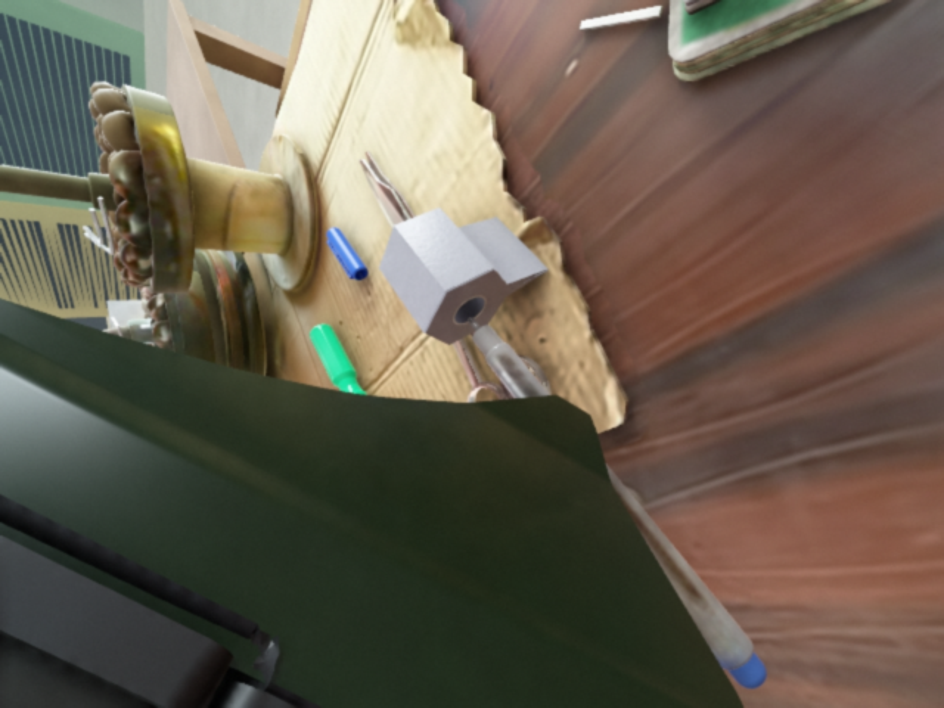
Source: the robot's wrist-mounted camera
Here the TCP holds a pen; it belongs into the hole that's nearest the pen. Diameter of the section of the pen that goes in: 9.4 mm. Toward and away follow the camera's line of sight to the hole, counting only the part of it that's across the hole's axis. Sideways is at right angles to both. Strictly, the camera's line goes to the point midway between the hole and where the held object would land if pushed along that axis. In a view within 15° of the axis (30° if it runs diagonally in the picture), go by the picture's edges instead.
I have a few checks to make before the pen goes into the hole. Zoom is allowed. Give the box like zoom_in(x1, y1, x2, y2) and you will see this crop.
zoom_in(410, 260, 560, 410)
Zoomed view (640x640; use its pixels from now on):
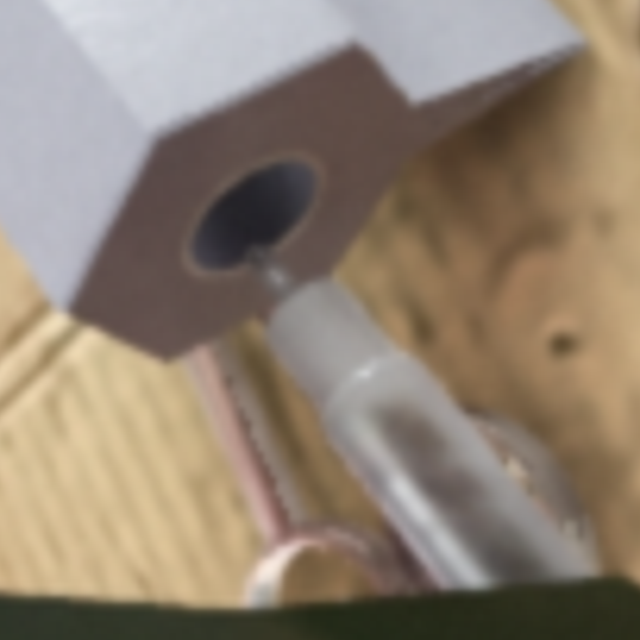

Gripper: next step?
Move the pen 1.8 mm right and 4.4 mm away from the camera. Then guide it straight in.
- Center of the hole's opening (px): (254, 217)
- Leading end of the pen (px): (251, 248)
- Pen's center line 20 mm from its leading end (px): (392, 425)
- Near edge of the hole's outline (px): (230, 185)
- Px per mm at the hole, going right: 11.6
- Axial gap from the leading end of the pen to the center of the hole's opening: 4.6 mm
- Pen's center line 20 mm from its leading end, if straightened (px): (391, 426)
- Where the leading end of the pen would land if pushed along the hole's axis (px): (221, 210)
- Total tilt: 0°
